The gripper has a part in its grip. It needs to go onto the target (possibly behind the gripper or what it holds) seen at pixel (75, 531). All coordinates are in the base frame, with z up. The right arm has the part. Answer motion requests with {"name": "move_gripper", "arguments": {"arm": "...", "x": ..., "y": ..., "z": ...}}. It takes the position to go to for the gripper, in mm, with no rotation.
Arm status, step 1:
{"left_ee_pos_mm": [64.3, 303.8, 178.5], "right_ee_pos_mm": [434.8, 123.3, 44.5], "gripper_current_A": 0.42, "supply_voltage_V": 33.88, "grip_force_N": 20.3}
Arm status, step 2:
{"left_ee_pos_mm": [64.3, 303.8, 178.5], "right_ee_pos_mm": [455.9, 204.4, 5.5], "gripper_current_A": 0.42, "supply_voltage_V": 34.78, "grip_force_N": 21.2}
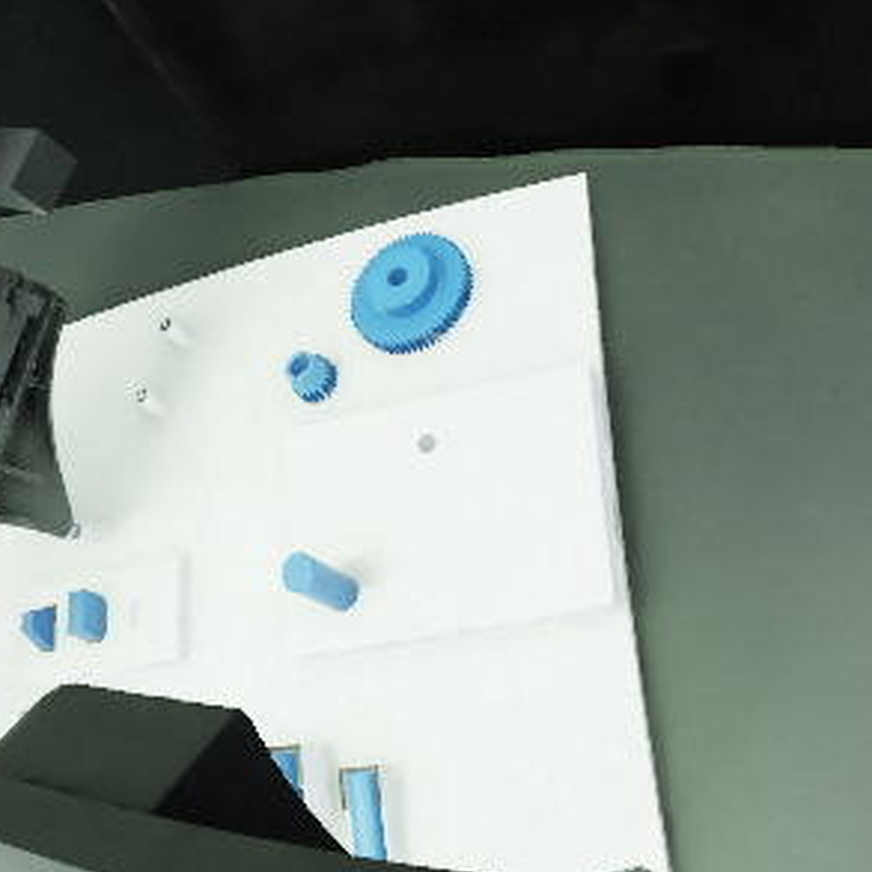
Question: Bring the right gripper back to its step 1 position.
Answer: {"name": "move_gripper", "arguments": {"arm": "right", "x": 434.8, "y": 123.3, "z": 44.5}}

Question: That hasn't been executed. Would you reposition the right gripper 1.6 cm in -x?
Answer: {"name": "move_gripper", "arguments": {"arm": "right", "x": 439.9, "y": 204.4, "z": 5.5}}
